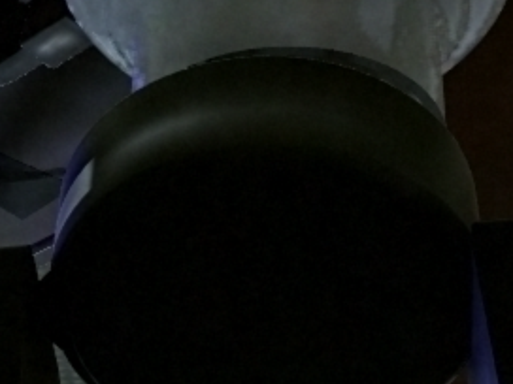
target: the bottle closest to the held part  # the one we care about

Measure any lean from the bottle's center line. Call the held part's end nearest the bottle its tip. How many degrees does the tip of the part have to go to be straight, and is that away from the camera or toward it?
14°, toward the camera
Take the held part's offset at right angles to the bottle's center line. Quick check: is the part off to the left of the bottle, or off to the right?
It's off to the left.
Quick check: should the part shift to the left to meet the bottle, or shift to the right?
It should shift to the right.
